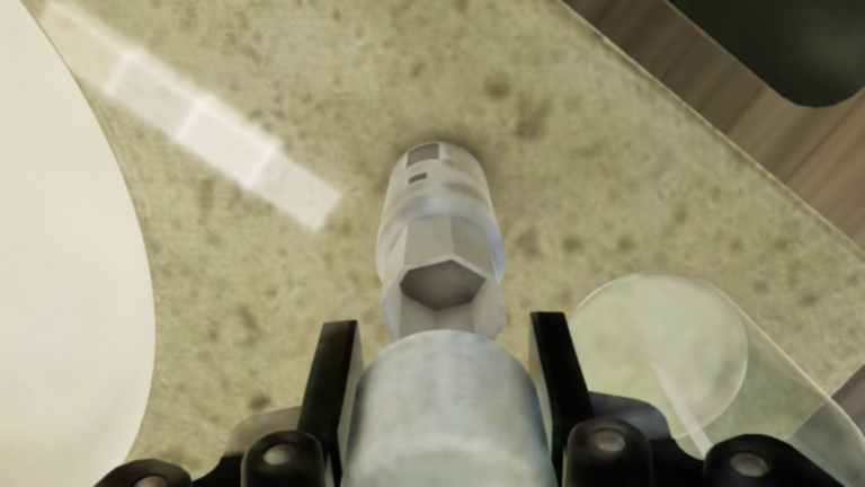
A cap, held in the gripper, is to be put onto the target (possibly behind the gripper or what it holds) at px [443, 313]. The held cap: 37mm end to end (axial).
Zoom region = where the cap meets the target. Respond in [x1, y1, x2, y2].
[260, 147, 600, 487]
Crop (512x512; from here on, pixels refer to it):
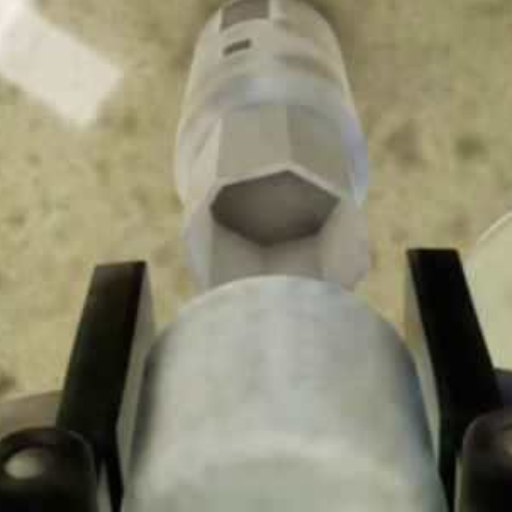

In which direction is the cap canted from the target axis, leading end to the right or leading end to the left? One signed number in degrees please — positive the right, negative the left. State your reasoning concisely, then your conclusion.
Leading end at (279, 390)
20 mm back along its center line: (279, 486)
If it were straight, that would be at (283, 483)
The difference has a component of 3.6 px to the left
At about 8.95 px/mm, that's 3.6 / 8.95 = 0.4 mm
Its back end leans asin(0.4 / 20) = 1° that way, so its leading end points to the right
Final answer: 1

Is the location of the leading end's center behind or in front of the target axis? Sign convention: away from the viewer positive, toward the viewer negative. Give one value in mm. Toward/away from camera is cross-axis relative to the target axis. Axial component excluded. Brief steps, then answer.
Leading end at (279, 390), target at (275, 251)
Gap along the axis ≈ 35.0 mm
Pushed straight on, it lands at (275, 274)
Its miss has a component of 23.2 px away from the viewer
Scale that way ≈ 5.88 px/mm
Offset = 23.2 / 5.88 = 3.9 mm
Final answer: 3.9

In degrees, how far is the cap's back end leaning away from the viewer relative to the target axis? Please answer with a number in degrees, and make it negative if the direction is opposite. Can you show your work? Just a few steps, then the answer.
If it were straight, the cap would be seen about 30° from end-on
It's seen about 32° from end-on
Its back end leans 32 - 30 = 2° away from the viewer, so its leading end points toward the viewer
Final answer: 2
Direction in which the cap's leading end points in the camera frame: [0.02, -0.34, 0.94]
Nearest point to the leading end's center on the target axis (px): (280, 363)
